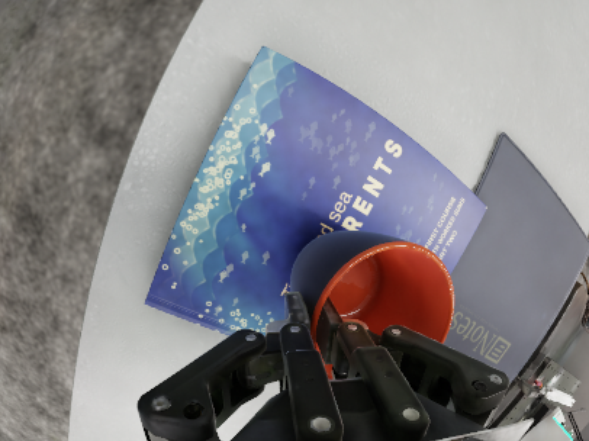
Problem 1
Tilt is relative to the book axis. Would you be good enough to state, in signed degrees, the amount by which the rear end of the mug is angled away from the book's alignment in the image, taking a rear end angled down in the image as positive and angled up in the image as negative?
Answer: -7°
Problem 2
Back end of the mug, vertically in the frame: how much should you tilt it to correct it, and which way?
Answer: 7°, down
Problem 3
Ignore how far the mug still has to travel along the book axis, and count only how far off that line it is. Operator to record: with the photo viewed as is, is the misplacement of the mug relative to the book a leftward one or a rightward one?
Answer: Leftward
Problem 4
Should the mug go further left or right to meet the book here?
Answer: right
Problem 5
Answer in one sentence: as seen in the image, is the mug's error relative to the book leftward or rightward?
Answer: Its error is leftward.
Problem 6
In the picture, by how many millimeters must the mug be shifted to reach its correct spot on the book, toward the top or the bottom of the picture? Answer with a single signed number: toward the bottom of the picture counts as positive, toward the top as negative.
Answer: -19.9 mm
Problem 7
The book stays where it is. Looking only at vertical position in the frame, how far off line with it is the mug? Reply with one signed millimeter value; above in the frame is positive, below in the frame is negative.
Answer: -19.9 mm
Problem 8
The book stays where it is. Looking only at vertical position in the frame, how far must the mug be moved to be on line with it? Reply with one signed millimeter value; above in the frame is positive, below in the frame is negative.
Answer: +19.9 mm
